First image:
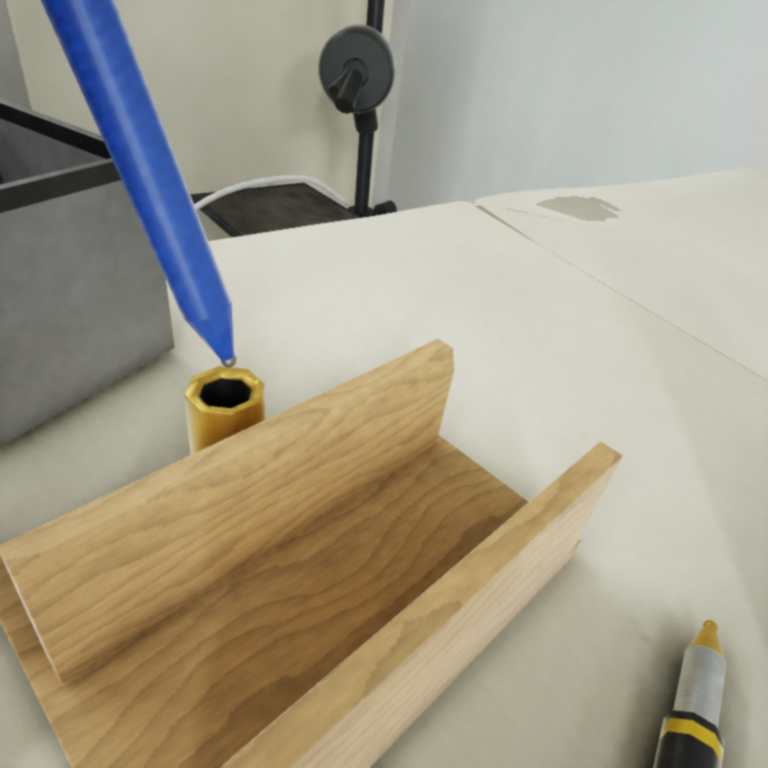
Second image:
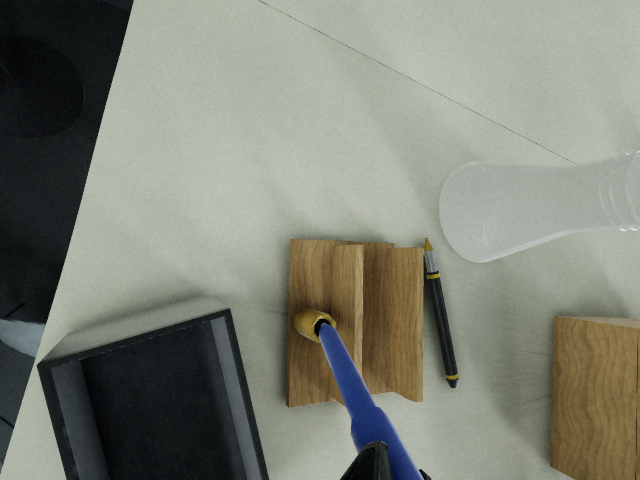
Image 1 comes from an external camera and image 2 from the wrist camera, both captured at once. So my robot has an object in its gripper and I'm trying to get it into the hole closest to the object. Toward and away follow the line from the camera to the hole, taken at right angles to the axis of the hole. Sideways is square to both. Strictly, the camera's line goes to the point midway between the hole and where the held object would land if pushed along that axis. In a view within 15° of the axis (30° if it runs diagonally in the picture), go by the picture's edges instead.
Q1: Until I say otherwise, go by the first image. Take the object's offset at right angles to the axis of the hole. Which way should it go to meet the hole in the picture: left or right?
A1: Left
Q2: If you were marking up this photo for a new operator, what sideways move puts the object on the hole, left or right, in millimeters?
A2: Left, 1.6 mm
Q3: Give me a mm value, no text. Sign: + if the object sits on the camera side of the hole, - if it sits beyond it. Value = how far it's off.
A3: -3.3
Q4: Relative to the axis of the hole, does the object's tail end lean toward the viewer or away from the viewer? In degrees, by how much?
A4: 8° away
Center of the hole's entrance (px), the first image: (225, 388)
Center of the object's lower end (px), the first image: (231, 366)
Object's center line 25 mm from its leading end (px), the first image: (189, 266)
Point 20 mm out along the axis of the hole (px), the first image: (221, 314)
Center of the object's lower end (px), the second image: (323, 324)
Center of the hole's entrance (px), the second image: (323, 328)
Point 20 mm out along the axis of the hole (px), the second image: (338, 334)
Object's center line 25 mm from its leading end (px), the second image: (331, 341)
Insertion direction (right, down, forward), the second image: [-0.42, 0.04, 0.91]
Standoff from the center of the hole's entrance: 3.9 mm
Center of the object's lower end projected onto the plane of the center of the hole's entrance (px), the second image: (320, 323)
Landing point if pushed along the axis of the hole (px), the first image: (232, 379)
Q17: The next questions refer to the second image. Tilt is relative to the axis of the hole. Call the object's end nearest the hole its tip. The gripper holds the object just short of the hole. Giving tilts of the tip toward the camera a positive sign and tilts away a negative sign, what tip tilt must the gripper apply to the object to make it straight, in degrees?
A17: +11°
